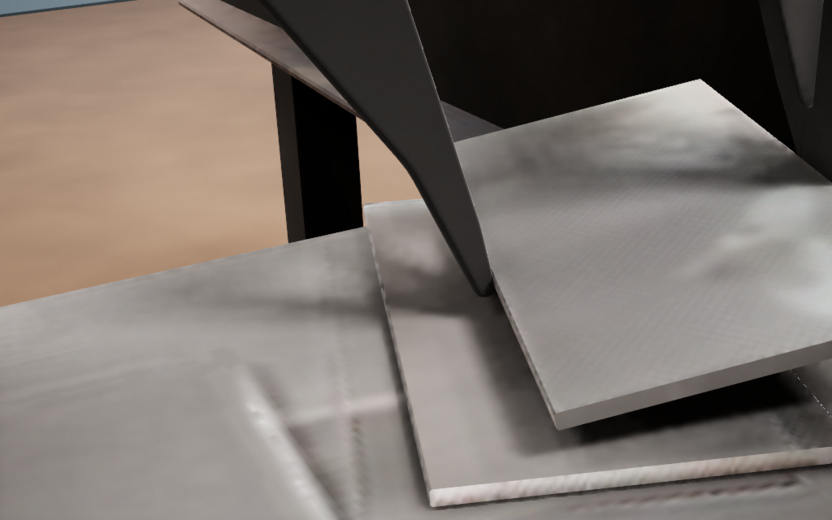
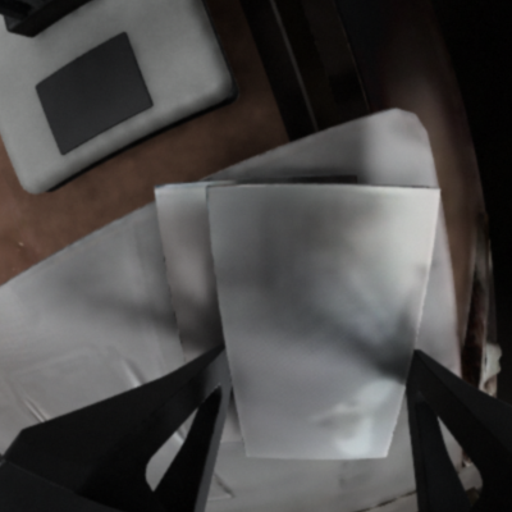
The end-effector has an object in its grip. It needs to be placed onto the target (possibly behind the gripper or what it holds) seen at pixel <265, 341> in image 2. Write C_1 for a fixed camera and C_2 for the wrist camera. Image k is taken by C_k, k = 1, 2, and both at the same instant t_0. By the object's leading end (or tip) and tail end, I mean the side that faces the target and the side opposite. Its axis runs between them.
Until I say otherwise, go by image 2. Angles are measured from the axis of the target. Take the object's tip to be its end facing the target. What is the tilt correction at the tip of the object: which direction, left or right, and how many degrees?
Left, 10°

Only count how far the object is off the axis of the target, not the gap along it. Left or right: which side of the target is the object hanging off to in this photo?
right

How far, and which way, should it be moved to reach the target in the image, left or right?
17.0 mm left

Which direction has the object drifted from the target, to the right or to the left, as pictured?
It has drifted to the right.
